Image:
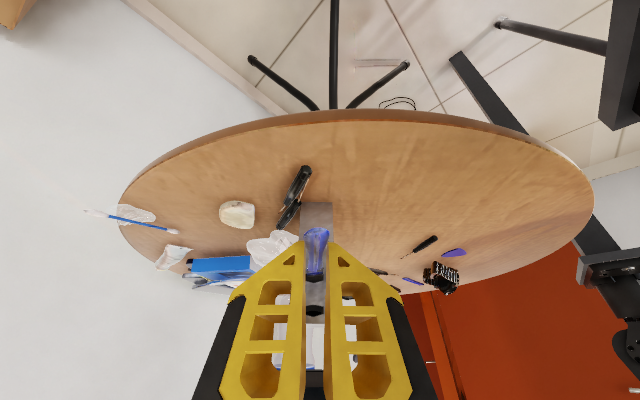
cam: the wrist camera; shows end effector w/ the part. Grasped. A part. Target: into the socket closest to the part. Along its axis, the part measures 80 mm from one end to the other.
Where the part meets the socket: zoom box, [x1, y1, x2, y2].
[260, 210, 360, 310]
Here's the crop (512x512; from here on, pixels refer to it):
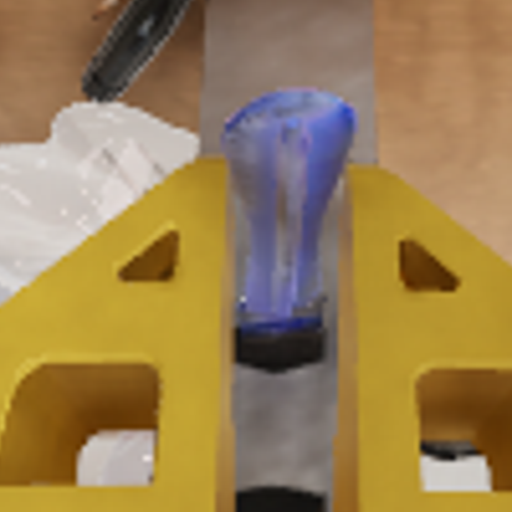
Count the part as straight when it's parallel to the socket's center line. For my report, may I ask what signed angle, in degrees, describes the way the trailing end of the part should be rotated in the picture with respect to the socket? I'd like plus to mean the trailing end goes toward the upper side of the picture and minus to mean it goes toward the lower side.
+3°
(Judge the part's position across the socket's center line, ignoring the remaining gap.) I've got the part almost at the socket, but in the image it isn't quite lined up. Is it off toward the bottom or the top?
top
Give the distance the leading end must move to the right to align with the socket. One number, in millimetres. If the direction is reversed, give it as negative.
-0.8
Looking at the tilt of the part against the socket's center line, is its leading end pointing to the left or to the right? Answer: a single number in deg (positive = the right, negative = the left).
0
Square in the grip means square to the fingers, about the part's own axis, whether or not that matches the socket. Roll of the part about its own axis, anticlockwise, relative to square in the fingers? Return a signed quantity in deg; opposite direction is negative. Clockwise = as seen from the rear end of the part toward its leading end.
7
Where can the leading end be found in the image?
(281, 323)
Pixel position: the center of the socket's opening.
(275, 347)
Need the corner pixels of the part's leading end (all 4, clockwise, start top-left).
(239, 317), (320, 307), (323, 329), (241, 339)
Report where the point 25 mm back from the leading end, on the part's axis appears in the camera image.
(283, 282)
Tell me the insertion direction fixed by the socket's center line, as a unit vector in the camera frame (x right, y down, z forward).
[-0.03, 0.55, 0.84]
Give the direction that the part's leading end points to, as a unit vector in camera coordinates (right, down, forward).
[-0.03, 0.50, 0.87]
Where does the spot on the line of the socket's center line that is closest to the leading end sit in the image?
(275, 345)
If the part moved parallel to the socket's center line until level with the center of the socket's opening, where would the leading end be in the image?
(281, 325)
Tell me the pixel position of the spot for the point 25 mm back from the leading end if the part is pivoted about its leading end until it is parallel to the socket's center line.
(283, 269)
